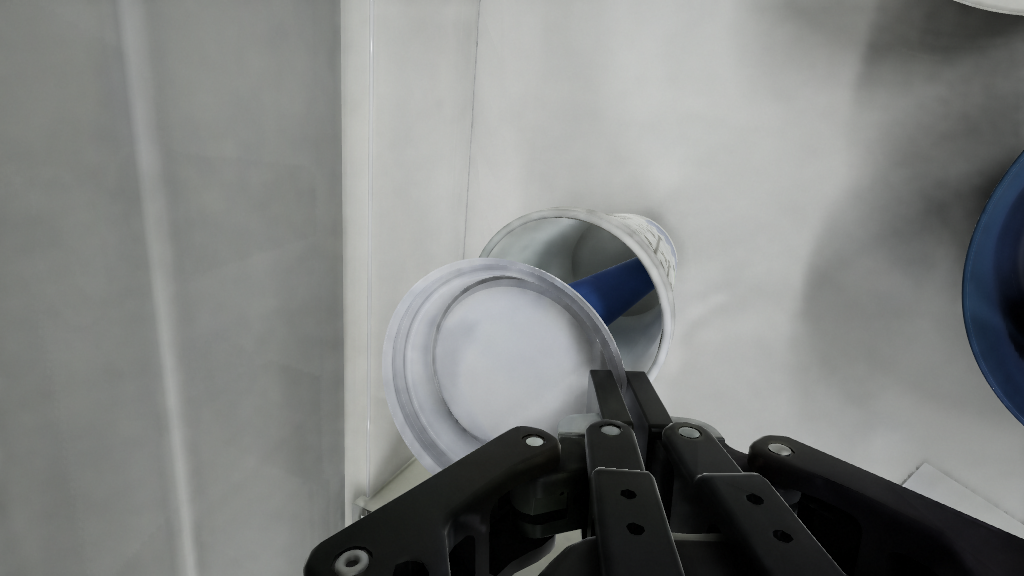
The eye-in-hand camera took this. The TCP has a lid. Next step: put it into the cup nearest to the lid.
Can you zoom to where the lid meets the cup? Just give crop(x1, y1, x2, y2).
crop(350, 116, 810, 576)
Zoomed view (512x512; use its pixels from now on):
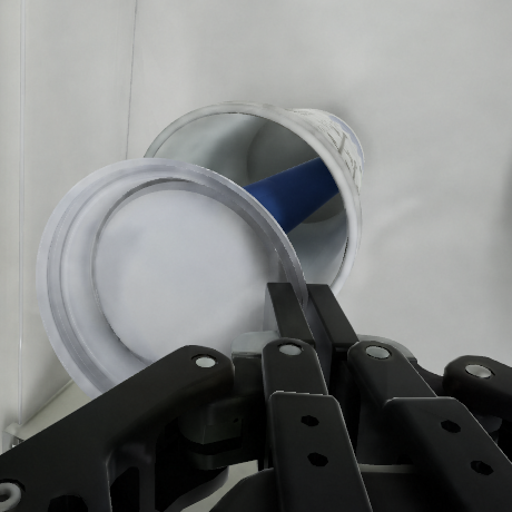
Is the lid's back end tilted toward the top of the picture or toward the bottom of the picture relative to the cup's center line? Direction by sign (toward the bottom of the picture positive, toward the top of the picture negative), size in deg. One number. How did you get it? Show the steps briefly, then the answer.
Leading end at (184, 283)
20 mm back along its center line: (160, 305)
If it were straight, that would be at (157, 307)
The difference has a component of 2.6 px toward the top of the picture
At about 2.98 px/mm, that's 2.6 / 2.98 = 0.9 mm
Its back end leans asin(0.9 / 20) = 3° that way, so its leading end points toward the bottom of the picture
Answer: -3
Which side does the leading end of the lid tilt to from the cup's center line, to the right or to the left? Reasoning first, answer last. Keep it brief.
Leading end at (184, 283)
20 mm back along its center line: (160, 305)
If it were straight, that would be at (157, 307)
The difference has a component of 3.2 px to the right
At about 2.95 px/mm, that's 3.2 / 2.95 = 1.1 mm
Its back end leans asin(1.1 / 20) = 3° that way, so its leading end points to the left
Answer: Left
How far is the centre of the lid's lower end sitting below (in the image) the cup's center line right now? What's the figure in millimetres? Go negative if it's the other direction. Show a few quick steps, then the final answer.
Leading end at (184, 283), cup at (234, 222)
Gap along the axis ≈ 32.9 mm
Pushed straight in, it lands at (220, 252)
Its miss has a component of 31.7 px toward the bottom of the picture
Scale that way ≈ 2.46 px/mm
Offset = 31.7 / 2.46 = 12.9 mm
Answer: 12.9
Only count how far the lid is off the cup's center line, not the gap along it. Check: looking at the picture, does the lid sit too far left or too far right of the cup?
Too far left
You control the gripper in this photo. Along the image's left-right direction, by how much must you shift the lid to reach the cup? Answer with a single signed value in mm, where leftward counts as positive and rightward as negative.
-5.5 mm
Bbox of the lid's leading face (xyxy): [90, 176, 293, 384]
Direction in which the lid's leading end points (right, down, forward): [0.38, -0.19, 0.91]
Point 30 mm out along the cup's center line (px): (203, 247)
